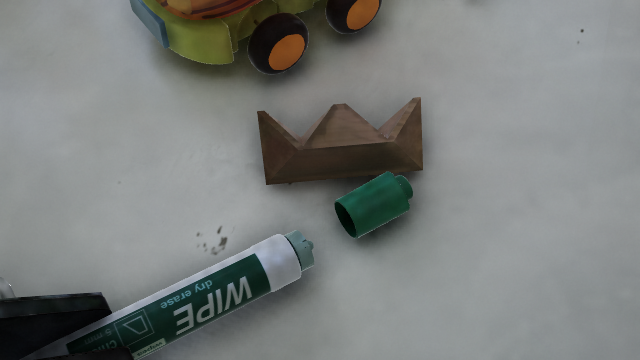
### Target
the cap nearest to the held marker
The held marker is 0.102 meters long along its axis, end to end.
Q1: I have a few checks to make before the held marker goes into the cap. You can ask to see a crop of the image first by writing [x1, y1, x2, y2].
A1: [140, 100, 400, 360]
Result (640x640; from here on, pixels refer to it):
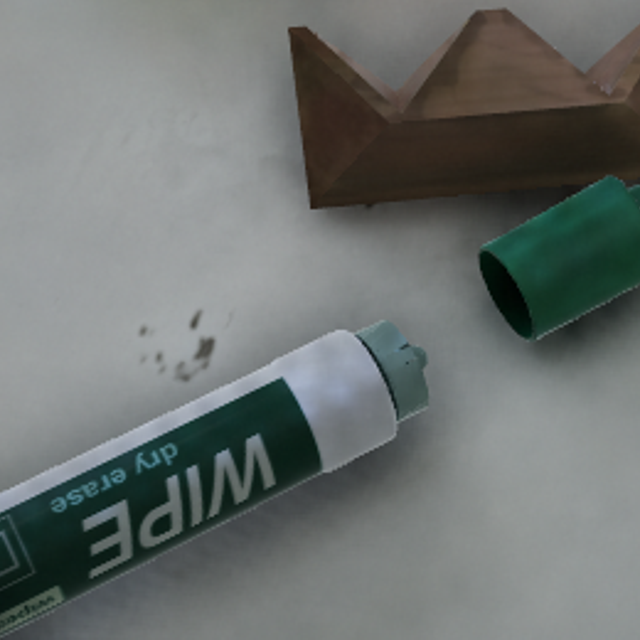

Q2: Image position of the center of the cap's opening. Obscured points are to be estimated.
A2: (506, 294)

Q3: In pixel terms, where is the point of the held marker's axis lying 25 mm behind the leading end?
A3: (271, 430)

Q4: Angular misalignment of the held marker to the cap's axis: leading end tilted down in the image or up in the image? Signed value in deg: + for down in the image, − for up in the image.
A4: 3

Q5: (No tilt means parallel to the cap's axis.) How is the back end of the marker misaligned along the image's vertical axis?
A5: Tilted up

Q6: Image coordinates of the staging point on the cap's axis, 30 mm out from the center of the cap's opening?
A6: (331, 391)

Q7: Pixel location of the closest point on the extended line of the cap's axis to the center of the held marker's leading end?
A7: (414, 345)

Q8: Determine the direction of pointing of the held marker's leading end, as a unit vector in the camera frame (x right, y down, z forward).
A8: [0.85, -0.39, 0.34]

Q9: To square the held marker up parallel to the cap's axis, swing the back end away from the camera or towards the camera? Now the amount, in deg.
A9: 4° away

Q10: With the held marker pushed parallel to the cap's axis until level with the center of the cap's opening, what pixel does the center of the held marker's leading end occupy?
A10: (519, 301)

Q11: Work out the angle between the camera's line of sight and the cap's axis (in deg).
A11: 74

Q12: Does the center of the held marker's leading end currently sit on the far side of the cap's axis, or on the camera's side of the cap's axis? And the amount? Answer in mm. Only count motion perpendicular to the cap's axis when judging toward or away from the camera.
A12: 4.2 mm to the camera's side

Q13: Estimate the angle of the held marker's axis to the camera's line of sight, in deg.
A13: 73

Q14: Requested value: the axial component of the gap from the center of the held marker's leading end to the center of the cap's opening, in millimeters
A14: 16.0

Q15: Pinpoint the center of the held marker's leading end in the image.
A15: (426, 353)

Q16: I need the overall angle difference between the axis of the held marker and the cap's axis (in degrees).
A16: 5
